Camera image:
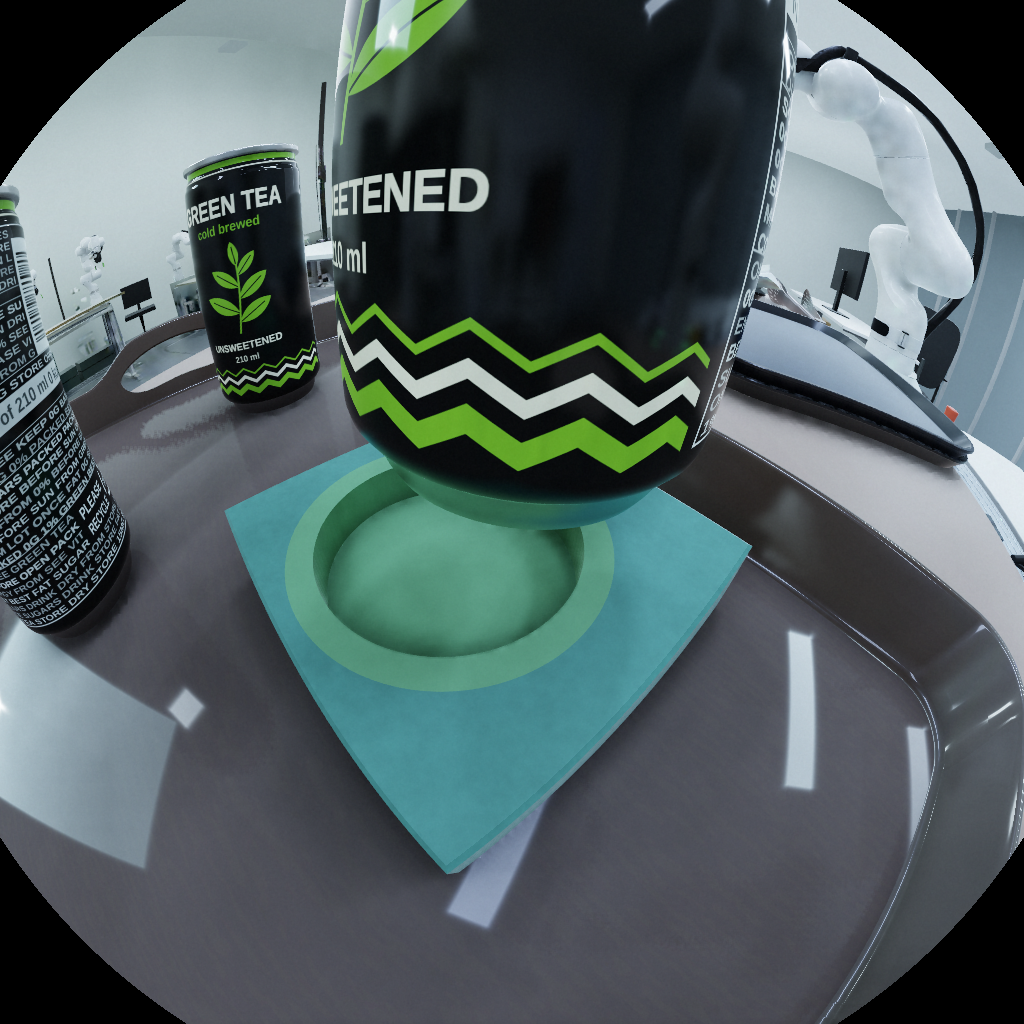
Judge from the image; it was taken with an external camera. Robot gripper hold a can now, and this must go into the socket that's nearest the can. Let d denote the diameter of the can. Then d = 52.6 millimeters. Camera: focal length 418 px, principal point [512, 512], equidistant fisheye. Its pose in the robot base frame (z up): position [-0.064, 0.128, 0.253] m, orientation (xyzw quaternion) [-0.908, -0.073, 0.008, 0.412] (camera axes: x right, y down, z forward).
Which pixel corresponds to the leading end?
[523, 437]

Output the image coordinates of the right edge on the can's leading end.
[650, 446]

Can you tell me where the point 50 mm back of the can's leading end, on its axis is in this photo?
[563, 101]

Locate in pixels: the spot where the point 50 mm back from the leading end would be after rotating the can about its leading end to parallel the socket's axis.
[546, 99]

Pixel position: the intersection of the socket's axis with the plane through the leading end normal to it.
[439, 429]

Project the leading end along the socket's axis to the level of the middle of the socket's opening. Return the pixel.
[515, 544]

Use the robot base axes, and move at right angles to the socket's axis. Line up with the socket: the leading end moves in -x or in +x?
-x

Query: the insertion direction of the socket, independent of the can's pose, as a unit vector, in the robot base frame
[0.00, 0.00, -1.00]

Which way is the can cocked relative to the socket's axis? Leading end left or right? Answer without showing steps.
left

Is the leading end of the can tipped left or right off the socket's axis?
left

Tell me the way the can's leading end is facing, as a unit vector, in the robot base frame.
[-0.04, -0.01, -1.00]

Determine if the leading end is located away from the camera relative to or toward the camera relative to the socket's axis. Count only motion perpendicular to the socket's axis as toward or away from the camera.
toward

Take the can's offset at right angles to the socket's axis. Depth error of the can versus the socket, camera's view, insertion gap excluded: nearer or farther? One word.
nearer

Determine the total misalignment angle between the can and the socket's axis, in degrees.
2 deg

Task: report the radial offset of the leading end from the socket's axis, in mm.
13.8 mm
